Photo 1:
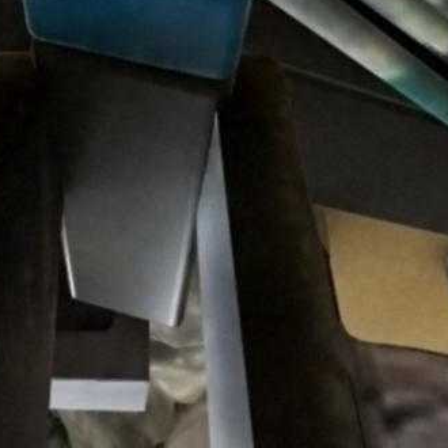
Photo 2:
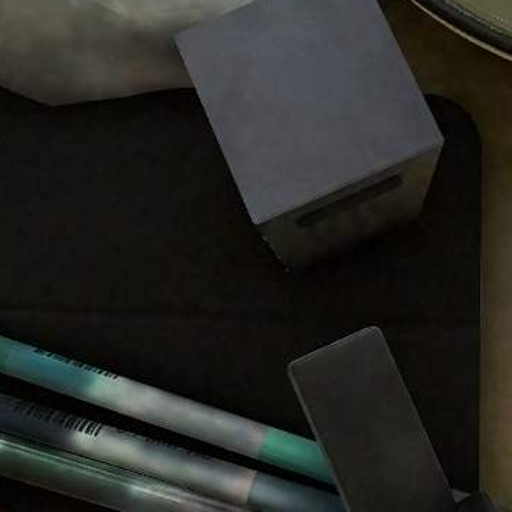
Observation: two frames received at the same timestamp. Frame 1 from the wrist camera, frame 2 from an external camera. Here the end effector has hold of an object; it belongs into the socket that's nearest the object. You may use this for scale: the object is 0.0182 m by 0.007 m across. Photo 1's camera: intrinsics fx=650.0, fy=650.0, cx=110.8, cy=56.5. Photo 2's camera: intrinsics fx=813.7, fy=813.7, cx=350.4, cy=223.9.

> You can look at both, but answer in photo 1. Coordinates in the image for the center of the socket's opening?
(54, 296)
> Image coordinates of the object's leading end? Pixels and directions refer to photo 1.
(129, 294)
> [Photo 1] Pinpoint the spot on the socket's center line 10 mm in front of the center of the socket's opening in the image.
(49, 281)
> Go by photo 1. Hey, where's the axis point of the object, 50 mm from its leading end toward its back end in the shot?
(133, 108)
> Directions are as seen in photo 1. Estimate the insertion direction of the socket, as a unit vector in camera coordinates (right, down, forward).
[0.02, 0.58, 0.81]
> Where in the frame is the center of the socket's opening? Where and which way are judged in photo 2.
(350, 201)
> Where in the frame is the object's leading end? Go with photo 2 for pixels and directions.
(331, 344)
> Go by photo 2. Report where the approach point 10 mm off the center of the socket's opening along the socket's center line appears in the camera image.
(371, 247)
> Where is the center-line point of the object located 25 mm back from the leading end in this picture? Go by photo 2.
(386, 472)
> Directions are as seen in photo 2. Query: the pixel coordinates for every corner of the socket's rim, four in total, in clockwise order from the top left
(293, 219), (406, 169), (403, 185), (298, 231)
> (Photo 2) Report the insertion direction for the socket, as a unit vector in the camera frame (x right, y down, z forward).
[-0.41, -0.90, 0.18]
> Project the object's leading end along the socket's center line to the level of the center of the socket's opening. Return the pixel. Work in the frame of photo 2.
(279, 225)
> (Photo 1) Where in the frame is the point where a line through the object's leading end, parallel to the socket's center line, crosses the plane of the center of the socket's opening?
(128, 330)
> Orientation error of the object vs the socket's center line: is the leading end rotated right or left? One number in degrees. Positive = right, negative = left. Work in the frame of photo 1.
0
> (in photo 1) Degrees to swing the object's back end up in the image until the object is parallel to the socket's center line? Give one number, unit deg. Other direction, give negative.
-5
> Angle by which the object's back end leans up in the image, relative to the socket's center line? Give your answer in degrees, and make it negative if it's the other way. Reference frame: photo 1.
5
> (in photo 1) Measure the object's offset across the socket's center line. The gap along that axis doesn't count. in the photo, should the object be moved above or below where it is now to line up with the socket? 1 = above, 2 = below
1
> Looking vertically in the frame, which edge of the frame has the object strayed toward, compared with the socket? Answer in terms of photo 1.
The bottom edge
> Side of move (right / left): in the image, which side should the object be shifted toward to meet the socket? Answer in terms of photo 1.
Left
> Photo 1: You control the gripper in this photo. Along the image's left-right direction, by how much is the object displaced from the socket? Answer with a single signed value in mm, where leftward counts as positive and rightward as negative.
-14.4 mm
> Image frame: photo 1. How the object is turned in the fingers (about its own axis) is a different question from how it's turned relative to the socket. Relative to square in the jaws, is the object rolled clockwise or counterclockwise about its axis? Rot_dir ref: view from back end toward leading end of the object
Clockwise
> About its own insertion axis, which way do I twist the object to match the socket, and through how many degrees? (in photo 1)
Counterclockwise, through 15 degrees.
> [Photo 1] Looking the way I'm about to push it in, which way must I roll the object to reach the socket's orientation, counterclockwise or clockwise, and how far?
Counterclockwise, 15°.
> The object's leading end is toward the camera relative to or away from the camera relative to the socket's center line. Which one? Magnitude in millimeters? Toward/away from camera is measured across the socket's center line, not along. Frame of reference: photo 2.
Toward, 6.3 mm
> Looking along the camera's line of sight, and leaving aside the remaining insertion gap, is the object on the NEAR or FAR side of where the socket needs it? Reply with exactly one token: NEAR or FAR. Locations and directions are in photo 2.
NEAR
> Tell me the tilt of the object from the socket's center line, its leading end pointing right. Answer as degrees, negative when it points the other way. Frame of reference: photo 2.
0
